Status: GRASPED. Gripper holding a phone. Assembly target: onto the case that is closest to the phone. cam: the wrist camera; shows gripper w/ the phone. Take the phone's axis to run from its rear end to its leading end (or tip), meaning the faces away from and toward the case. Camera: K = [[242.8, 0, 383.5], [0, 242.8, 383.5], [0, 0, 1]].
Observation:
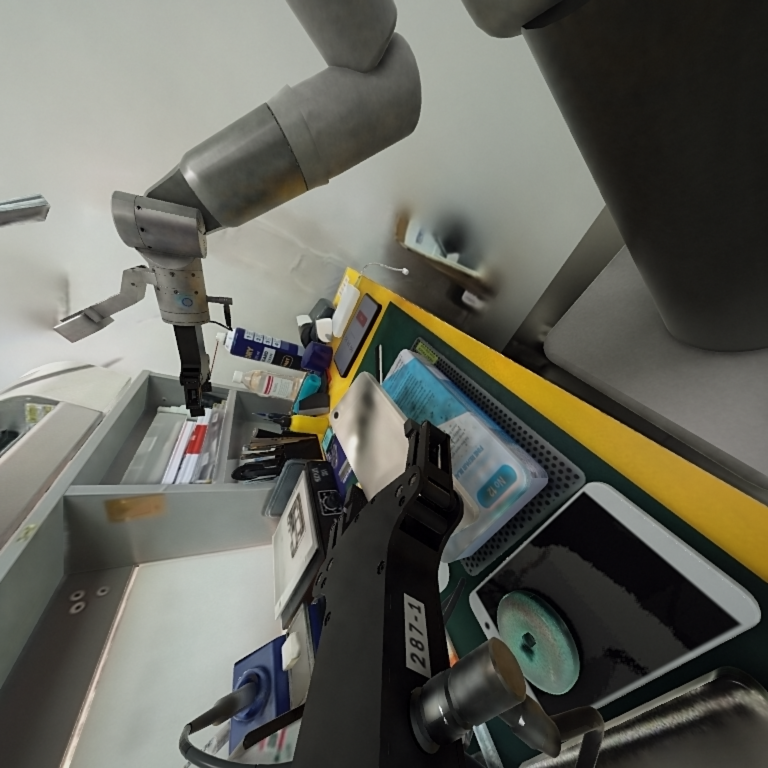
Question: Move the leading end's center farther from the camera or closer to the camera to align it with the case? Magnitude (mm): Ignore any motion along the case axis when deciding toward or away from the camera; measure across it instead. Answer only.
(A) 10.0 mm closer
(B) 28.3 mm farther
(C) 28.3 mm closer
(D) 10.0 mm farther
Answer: D
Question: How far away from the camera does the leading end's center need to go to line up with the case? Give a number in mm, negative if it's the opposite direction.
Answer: +10.0
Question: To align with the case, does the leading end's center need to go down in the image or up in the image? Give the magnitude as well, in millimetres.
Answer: 18.4 mm up
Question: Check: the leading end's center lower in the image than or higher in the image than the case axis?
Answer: lower
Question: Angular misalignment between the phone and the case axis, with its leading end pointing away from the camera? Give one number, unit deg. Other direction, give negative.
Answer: +13.7
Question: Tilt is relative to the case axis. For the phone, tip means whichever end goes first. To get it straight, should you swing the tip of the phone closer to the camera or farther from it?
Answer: closer
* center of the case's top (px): (418, 433)
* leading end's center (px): (387, 452)
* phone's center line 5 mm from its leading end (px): (383, 451)
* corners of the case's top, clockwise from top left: (403, 345), (535, 480), (440, 570), (365, 412)
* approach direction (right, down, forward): [0.81, 0.21, 0.55]
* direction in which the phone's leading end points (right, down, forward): [0.64, 0.25, 0.72]
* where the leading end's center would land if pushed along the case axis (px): (424, 454)
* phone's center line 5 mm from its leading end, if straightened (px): (382, 451)
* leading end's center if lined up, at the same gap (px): (382, 429)
